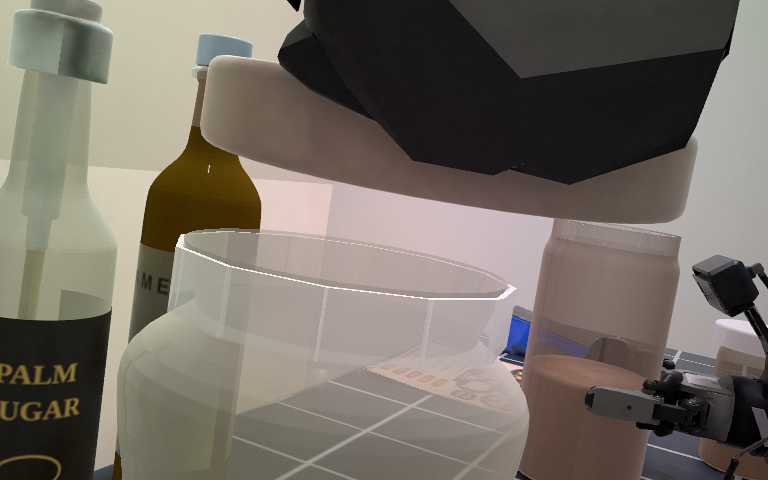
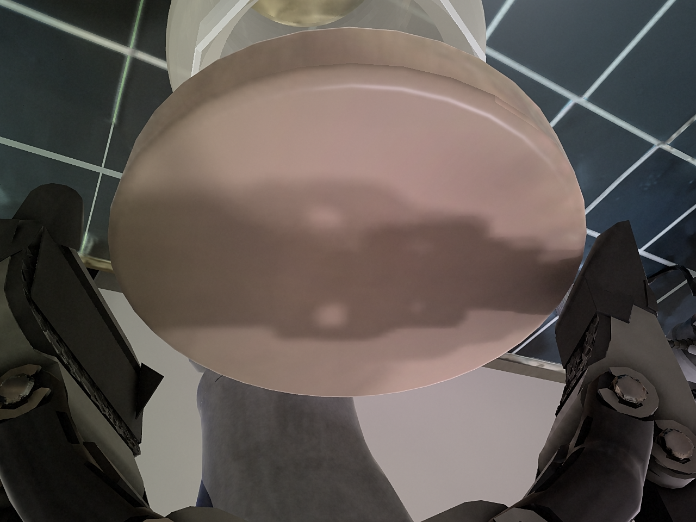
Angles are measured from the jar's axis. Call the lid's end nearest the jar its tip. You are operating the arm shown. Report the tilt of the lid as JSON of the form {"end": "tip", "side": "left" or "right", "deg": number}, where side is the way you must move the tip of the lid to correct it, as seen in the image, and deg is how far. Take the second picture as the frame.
{"end": "tip", "side": "left", "deg": 5}

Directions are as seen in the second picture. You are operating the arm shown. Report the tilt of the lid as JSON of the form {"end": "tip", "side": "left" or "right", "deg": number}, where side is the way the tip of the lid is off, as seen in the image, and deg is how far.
{"end": "tip", "side": "right", "deg": 5}

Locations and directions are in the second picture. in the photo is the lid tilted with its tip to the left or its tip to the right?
right

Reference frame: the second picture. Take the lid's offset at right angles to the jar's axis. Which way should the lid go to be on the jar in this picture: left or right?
right

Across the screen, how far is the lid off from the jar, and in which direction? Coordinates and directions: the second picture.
3.2 mm to the left

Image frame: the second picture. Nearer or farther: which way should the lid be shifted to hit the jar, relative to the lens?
Nearer

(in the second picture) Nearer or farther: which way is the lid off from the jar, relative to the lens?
Farther

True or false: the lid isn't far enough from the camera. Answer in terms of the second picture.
False
